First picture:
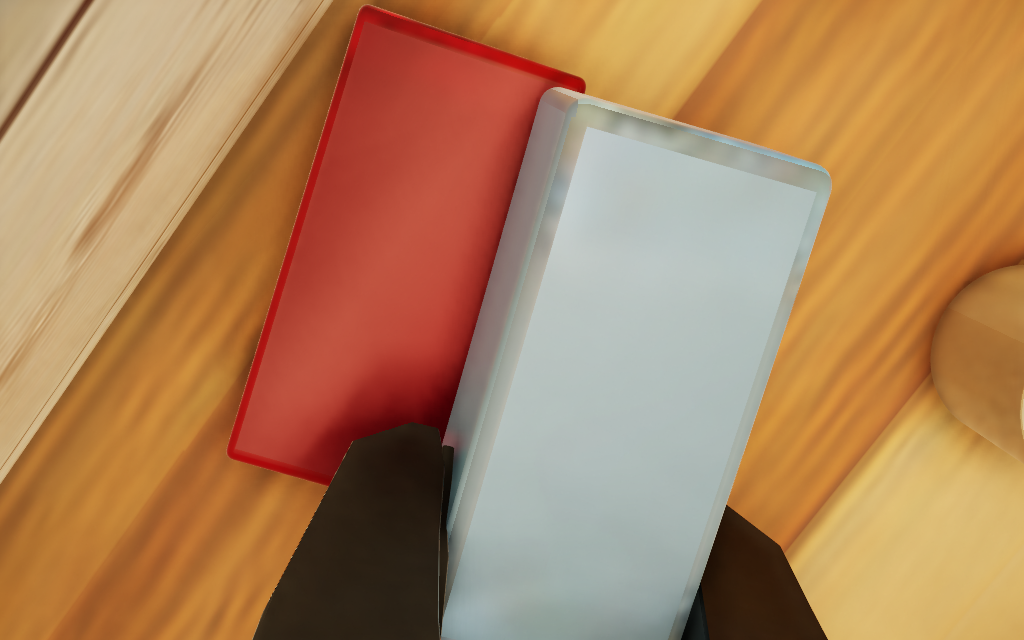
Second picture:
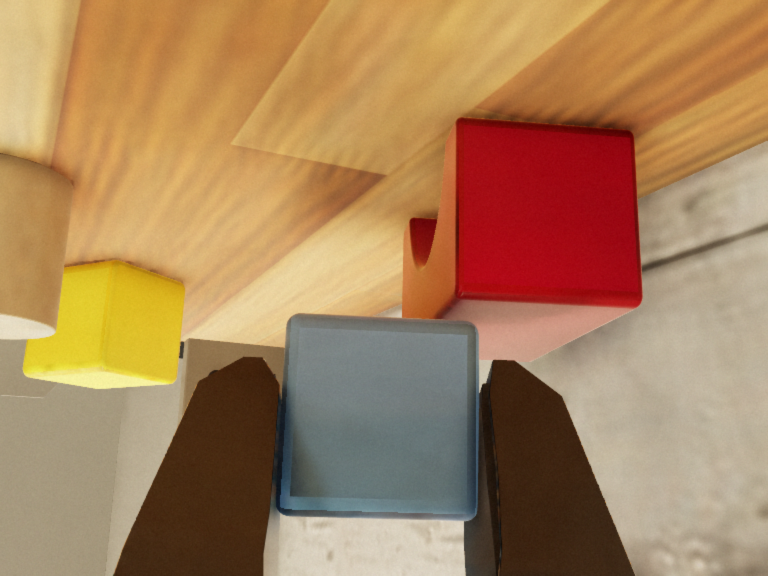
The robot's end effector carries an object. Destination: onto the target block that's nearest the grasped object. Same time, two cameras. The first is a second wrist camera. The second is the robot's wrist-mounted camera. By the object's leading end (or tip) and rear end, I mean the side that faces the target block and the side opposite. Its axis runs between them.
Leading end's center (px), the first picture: (583, 349)
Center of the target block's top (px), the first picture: (402, 276)
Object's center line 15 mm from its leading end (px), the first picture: (602, 381)
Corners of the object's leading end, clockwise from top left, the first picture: (543, 84), (762, 147), (619, 588), (413, 540)
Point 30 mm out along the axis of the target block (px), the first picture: (399, 329)
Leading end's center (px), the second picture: (372, 350)
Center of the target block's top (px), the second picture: (501, 337)
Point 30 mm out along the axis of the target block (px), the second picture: (503, 505)
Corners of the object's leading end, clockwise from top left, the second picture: (286, 309), (480, 318), (428, 378), (298, 372)
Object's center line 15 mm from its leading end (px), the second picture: (369, 435)
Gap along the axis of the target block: 0.38 cm
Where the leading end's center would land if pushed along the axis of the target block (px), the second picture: (372, 330)
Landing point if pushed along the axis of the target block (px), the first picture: (579, 342)
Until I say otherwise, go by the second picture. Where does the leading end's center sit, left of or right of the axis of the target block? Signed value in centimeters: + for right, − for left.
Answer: -2.34
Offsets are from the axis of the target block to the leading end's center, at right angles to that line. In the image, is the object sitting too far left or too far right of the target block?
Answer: Left
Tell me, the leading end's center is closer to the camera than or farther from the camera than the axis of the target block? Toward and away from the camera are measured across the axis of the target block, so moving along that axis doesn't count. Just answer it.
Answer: Closer
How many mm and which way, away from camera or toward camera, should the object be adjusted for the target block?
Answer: 5.6 mm away from the camera.
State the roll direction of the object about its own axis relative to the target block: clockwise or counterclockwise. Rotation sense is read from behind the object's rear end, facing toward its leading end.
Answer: Counterclockwise
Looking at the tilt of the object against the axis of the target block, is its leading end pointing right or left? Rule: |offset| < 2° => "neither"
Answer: neither
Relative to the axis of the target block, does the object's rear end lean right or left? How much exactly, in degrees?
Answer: 0.4° left
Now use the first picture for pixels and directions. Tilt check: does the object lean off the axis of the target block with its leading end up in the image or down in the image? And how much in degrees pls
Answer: 0.5° up
